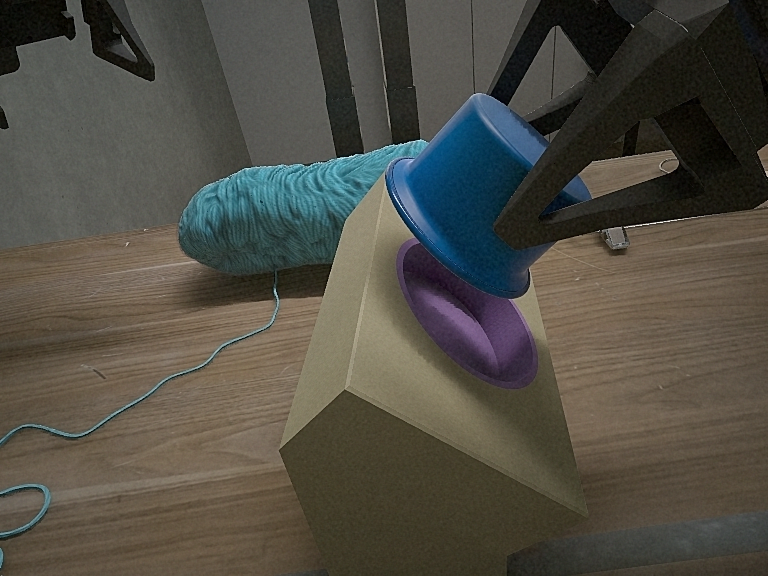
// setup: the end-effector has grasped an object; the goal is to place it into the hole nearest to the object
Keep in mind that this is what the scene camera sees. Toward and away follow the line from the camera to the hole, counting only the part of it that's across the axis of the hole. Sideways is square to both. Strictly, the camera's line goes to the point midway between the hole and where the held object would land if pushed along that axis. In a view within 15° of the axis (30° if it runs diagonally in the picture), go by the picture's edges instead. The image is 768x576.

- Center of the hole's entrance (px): [470, 306]
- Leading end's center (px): [458, 226]
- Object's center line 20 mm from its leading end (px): [490, 194]
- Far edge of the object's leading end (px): [483, 209]
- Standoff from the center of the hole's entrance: 30 mm
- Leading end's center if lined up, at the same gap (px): [514, 268]

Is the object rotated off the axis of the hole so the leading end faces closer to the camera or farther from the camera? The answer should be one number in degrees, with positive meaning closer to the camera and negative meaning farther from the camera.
+1

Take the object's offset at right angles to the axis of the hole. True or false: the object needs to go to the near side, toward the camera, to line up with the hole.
False

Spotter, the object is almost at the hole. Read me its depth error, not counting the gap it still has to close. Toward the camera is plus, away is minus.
+12 mm

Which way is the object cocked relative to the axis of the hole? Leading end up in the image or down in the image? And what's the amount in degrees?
0°

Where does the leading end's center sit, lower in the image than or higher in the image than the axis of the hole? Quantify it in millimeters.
31 mm higher

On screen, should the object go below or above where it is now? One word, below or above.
below
